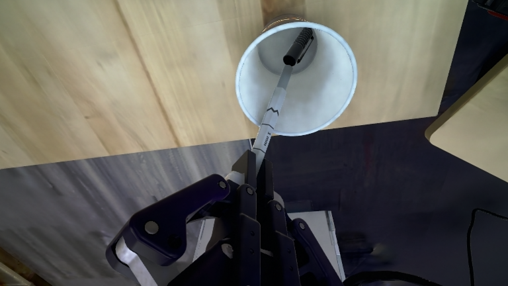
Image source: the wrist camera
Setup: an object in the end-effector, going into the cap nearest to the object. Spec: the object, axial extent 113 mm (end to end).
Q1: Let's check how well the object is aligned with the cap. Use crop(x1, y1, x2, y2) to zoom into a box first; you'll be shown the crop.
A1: crop(240, 10, 340, 110)
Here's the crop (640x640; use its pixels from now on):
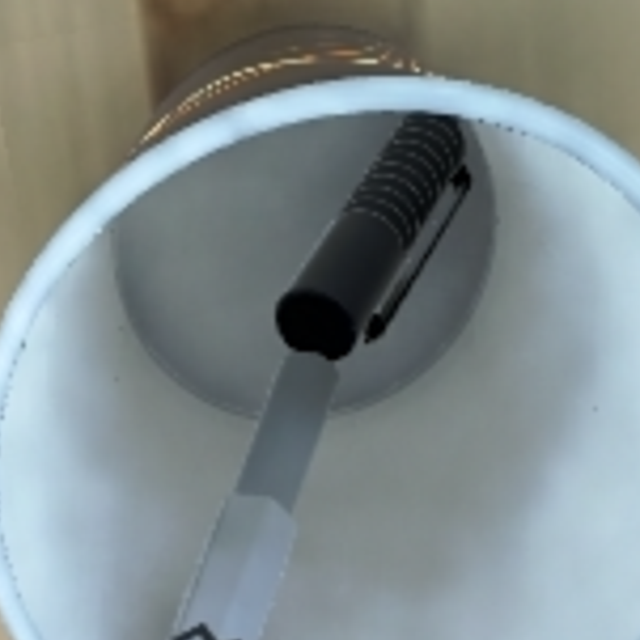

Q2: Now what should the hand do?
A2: Tilt the object's tail end 9 deg left, pivoting on its leading end. Move the object 3 mm left and 4 mm toward the camera. Then guide it straight in.
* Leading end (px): [308, 375]
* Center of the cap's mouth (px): [314, 326]
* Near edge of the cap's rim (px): [329, 301]
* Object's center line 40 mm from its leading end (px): [228, 598]
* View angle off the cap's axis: 43 deg
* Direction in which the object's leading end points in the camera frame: [0.32, -0.85, 0.42]
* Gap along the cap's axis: 5 mm
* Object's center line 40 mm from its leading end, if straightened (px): [188, 570]
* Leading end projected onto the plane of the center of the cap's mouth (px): [321, 355]
